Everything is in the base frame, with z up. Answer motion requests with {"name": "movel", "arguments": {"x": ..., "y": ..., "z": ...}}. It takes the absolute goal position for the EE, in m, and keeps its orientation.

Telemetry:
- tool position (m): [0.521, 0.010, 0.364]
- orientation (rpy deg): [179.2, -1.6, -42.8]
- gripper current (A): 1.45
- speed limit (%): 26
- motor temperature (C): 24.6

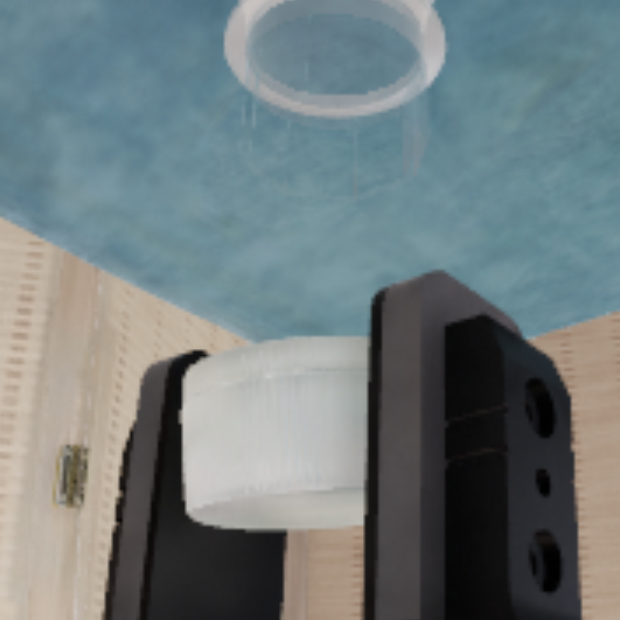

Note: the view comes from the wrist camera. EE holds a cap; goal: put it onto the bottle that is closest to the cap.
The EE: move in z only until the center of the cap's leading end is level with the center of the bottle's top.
{"name": "movel", "arguments": {"x": 0.521, "y": 0.010, "z": 0.333}}

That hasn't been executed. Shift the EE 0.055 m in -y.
{"name": "movel", "arguments": {"x": 0.521, "y": -0.045, "z": 0.364}}
